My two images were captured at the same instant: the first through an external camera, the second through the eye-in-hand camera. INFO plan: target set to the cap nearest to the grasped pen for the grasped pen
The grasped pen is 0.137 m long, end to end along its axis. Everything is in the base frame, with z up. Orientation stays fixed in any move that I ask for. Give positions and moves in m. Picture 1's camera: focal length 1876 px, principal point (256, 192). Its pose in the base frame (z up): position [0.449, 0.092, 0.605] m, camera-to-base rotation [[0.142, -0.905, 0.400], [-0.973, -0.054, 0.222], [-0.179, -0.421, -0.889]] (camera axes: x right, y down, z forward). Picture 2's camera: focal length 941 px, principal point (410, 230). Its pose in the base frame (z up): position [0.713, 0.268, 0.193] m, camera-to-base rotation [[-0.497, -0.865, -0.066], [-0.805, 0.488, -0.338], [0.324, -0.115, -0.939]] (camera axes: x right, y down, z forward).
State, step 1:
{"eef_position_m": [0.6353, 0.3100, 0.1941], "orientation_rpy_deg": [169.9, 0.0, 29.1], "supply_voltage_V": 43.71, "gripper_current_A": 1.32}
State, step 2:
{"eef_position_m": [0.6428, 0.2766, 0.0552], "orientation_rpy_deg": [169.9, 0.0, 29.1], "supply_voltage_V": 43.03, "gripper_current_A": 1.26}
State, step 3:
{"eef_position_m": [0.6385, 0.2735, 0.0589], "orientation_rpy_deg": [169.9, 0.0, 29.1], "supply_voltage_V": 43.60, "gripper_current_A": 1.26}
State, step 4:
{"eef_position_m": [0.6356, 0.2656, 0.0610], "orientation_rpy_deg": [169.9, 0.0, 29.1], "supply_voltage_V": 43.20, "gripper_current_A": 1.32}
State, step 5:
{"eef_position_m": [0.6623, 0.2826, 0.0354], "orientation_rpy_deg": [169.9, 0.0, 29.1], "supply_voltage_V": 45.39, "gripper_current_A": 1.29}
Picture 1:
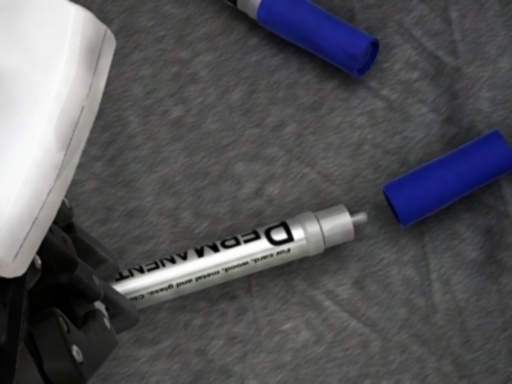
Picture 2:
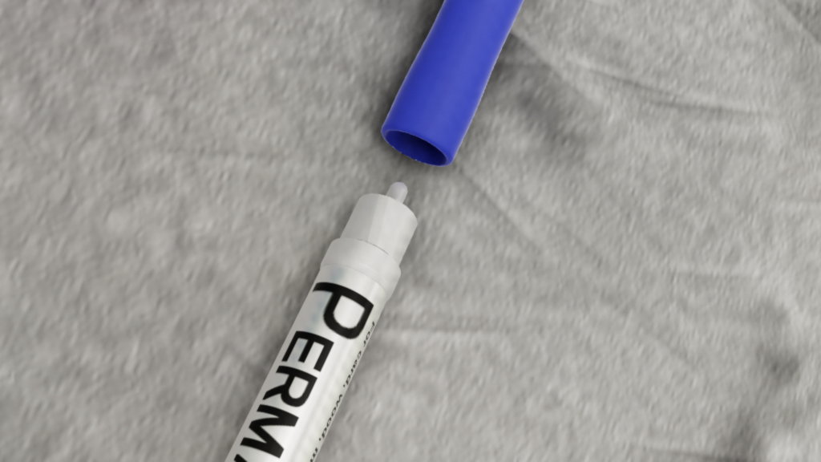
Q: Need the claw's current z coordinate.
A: 0.0354
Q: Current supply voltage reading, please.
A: 45.39 V
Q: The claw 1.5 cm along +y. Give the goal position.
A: [0.6623, 0.2976, 0.0354]
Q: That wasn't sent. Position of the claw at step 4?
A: [0.6356, 0.2656, 0.0610]
